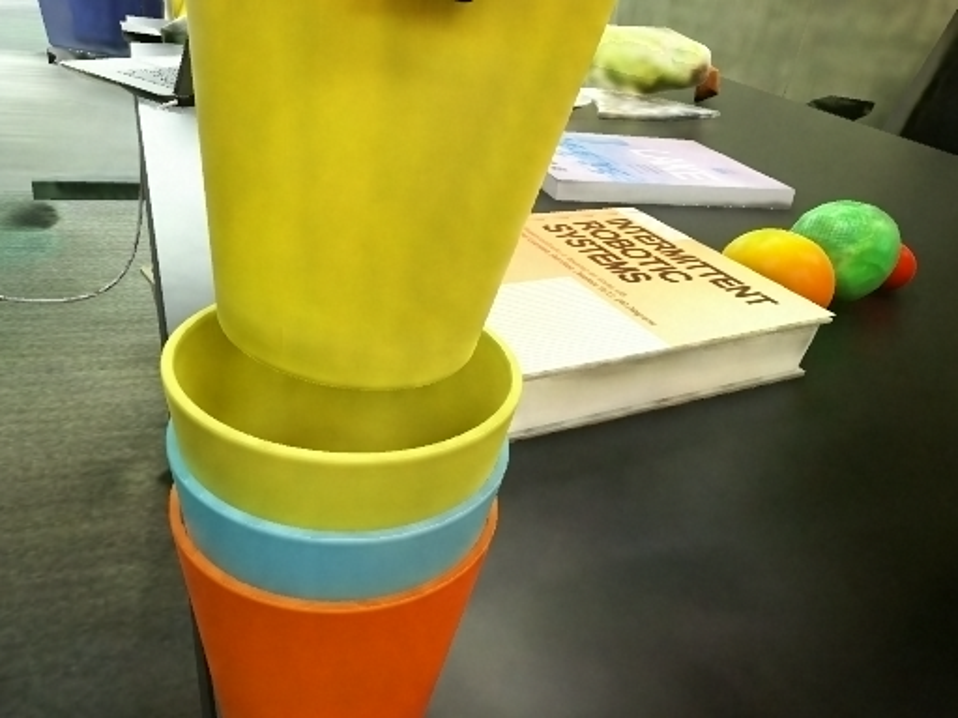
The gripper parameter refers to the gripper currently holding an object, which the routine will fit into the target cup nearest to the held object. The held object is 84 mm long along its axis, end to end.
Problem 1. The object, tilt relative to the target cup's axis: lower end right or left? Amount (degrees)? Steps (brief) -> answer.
Lower end at (349, 327)
50 mm back along its center line: (383, 96)
If it were straight, that would be at (364, 94)
The difference has a component of 19.0 px right
At about 5.3 px/mm, that's 19.0 / 5.3 = 3.6 mm
Its top leans asin(3.6 / 50) = 4° that way, so its lower end points left
Answer: 4 degrees left
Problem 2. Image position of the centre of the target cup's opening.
(349, 354)
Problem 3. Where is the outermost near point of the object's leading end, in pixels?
(345, 392)
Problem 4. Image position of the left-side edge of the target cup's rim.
(176, 343)
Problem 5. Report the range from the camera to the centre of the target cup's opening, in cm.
17.9 cm
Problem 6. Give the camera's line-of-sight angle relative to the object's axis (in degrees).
63
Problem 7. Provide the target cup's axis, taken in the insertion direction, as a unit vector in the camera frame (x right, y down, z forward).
[-0.14, 0.87, 0.47]
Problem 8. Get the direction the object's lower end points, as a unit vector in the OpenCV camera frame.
[-0.21, 0.87, 0.46]
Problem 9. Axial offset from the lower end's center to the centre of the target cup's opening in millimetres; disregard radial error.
6.7 mm
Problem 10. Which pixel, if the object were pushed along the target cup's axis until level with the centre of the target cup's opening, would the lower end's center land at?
(347, 353)
